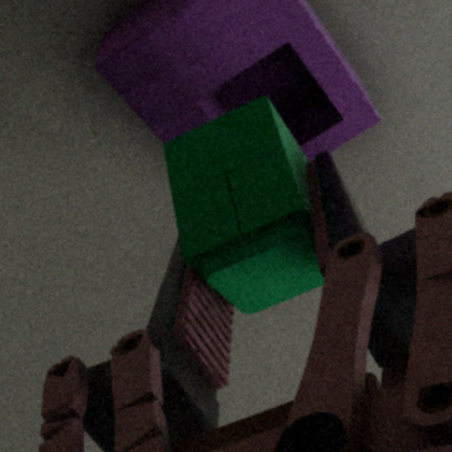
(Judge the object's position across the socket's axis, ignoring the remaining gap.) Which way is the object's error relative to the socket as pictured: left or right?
Left
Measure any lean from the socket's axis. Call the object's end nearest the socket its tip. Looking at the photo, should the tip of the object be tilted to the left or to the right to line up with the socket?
To the right.
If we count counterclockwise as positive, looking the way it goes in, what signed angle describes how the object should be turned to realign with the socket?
7.6°
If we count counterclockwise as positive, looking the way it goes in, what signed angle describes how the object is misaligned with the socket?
-7.6°
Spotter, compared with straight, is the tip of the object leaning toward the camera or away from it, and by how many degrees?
Toward the camera, 15.2°
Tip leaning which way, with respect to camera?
Toward the camera.
